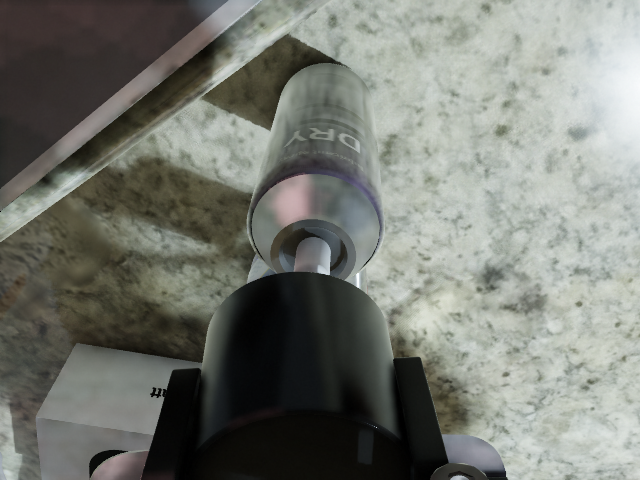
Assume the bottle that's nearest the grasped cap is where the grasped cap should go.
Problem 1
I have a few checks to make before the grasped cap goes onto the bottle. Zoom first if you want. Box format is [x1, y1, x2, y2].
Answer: [170, 140, 480, 450]
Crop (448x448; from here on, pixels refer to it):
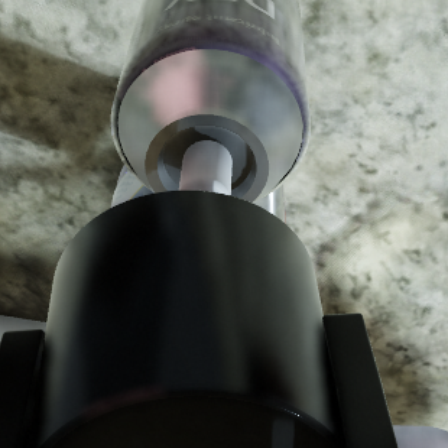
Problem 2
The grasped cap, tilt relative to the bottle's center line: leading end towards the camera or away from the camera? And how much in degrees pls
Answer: towards, 1°
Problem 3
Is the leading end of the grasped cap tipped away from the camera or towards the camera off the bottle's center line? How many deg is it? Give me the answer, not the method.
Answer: towards, 1°
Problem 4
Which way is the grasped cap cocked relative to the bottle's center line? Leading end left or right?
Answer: left
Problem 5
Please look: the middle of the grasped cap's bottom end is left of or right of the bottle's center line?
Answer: left
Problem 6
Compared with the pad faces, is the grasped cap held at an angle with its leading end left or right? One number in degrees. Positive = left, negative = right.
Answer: 1
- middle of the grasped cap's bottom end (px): (185, 294)
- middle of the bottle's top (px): (203, 202)
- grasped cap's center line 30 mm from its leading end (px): (187, 418)
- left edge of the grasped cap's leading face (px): (52, 289)
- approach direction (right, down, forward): [0.04, -0.54, 0.84]
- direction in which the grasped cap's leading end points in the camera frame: [-0.04, -0.56, 0.83]
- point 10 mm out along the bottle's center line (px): (201, 229)
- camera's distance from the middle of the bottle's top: 20.2 cm
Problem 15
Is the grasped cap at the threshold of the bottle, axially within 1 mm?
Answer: no
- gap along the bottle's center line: 31 mm
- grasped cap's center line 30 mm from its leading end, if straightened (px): (172, 415)
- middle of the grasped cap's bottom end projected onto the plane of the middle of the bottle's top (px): (195, 200)
